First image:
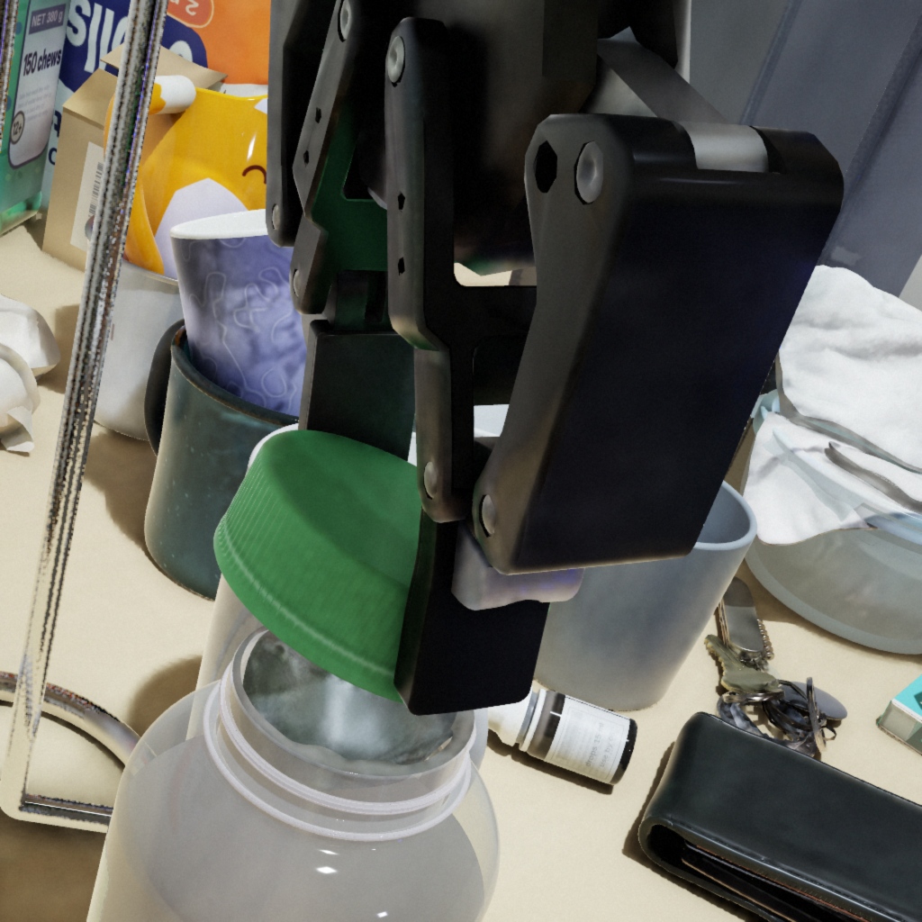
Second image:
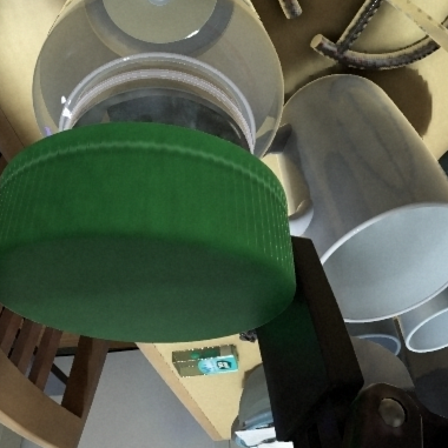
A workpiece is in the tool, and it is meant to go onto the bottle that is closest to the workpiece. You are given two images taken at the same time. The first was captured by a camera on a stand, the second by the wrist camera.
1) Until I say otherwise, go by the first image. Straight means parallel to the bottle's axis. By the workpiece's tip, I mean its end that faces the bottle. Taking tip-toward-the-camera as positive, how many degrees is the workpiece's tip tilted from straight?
8 degrees

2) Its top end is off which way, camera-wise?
Away from the camera.

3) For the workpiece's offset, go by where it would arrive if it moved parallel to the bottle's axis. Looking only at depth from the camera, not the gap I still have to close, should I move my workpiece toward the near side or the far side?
Toward the far side.

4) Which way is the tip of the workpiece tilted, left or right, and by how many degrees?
Left, 12 degrees
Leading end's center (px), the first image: [361, 603]
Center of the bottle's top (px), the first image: [355, 688]
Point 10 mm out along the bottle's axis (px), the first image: [368, 647]
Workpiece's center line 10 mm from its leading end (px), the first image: [387, 559]
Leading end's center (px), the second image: [141, 217]
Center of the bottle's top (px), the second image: [156, 171]
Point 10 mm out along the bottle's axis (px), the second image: [155, 199]
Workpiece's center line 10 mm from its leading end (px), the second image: [138, 262]
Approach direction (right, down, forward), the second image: [0.05, -0.64, 0.76]
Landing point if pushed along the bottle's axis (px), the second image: [145, 149]
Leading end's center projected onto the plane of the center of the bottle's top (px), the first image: [330, 702]
